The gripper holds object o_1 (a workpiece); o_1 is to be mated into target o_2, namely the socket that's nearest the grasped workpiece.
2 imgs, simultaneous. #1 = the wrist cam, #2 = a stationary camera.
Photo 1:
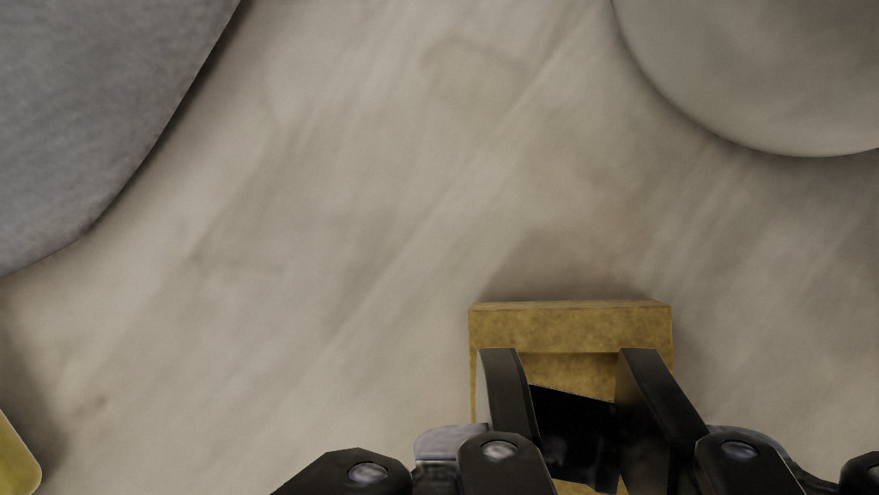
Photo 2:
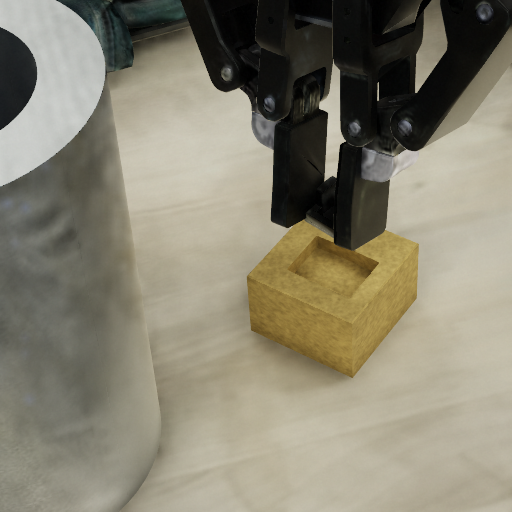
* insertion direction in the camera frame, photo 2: [0.05, 0.71, 0.70]
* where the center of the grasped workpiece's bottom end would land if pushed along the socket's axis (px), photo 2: [344, 264]
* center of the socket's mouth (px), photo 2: [332, 266]
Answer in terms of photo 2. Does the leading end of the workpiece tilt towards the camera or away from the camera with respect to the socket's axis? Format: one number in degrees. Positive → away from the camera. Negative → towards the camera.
-3.2
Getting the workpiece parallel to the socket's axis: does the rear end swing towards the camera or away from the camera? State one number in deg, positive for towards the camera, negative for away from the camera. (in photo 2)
3.2
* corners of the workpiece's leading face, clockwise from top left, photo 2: [303, 221], [337, 195], [384, 221], [349, 248]
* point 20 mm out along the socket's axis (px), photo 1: [568, 416]
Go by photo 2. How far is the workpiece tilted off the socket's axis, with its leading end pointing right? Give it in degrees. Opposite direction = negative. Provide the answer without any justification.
6.7
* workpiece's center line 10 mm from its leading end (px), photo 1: [563, 442]
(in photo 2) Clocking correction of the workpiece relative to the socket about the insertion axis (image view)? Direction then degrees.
CCW 13.4 deg
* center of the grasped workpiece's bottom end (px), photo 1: [554, 432]
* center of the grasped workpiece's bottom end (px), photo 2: [343, 221]
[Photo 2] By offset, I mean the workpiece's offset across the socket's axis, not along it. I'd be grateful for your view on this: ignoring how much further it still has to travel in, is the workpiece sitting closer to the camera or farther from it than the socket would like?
farther
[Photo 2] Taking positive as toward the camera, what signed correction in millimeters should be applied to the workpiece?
+0.7 mm
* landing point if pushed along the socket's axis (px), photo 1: [549, 412]
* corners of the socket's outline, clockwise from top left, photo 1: [500, 353], [623, 350], [626, 446], [503, 448]
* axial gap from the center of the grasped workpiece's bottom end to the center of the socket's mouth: 21.0 mm
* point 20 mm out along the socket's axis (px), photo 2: [331, 225]
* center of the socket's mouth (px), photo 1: [563, 399]
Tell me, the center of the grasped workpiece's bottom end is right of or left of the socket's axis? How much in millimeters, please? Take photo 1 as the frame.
left, 2.9 mm
